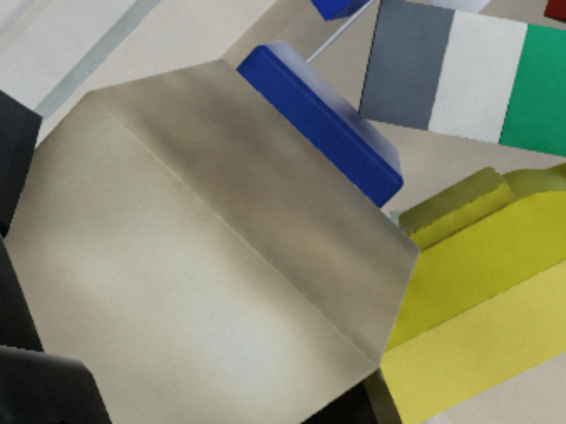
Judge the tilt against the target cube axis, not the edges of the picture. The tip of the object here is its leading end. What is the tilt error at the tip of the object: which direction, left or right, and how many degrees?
Right, 8.9°
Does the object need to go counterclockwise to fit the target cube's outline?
Yes
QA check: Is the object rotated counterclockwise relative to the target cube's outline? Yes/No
No
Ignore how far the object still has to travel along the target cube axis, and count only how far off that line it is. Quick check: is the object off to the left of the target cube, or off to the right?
It's off to the left.
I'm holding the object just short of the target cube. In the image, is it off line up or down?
down
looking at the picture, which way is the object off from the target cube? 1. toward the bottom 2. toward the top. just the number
1
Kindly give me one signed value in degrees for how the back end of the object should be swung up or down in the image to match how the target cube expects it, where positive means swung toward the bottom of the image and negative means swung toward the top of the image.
-4.4°
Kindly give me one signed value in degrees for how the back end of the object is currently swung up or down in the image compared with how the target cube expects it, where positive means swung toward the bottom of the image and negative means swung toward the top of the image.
+4.4°
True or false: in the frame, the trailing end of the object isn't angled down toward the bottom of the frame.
False
